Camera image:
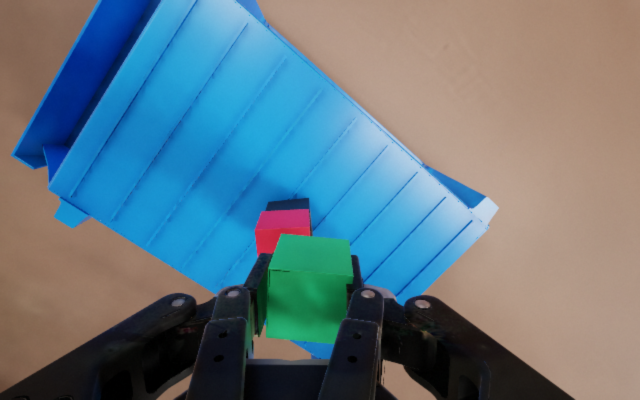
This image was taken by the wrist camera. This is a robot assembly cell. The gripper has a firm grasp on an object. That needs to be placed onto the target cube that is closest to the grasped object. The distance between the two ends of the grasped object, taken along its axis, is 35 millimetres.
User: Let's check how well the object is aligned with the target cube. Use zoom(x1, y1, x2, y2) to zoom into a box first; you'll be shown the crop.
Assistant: zoom(240, 140, 400, 300)
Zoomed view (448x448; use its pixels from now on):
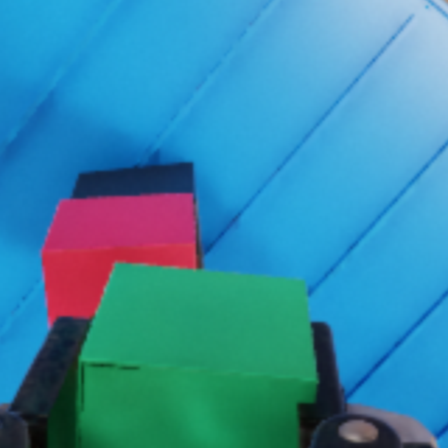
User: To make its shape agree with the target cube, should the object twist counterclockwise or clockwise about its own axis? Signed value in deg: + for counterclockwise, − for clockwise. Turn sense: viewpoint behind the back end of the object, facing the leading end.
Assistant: +7
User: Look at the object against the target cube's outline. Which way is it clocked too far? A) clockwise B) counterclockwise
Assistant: A
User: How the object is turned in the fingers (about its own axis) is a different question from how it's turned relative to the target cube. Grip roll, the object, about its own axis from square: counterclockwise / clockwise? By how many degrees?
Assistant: 7° clockwise
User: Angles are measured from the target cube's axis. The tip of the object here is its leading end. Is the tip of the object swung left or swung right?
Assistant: It's swung right.
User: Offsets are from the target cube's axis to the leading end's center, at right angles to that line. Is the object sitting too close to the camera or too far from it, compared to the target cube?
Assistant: Too close
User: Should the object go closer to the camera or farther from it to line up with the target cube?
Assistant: Farther
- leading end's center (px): (203, 354)
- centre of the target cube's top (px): (123, 316)
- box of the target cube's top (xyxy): [39, 242, 203, 388]
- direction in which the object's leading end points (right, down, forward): [0.04, -0.30, 0.95]
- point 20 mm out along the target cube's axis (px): (118, 360)
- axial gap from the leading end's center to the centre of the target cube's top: 37.5 mm
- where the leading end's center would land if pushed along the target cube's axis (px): (198, 272)
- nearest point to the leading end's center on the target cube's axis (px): (113, 406)
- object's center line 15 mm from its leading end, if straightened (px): (205, 397)
